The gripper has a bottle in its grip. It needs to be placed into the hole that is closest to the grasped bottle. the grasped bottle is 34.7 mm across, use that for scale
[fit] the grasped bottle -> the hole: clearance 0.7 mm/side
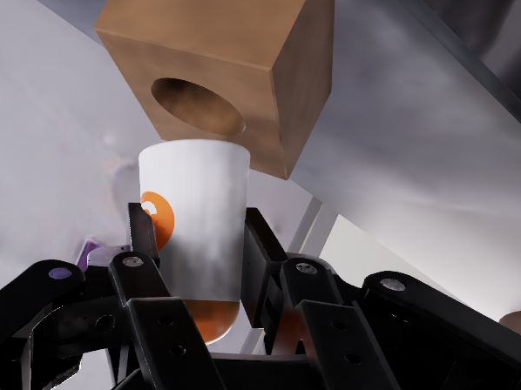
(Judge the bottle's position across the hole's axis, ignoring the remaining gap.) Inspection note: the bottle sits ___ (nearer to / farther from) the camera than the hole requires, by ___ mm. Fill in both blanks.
Nearer to, 14.8 mm

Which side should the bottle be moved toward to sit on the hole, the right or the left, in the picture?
left

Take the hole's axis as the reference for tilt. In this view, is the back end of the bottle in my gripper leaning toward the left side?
No

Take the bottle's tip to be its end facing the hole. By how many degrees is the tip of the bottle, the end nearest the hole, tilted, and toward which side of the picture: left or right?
25° to the left

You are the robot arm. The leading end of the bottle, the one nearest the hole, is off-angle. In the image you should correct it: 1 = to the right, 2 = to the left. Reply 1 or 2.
1
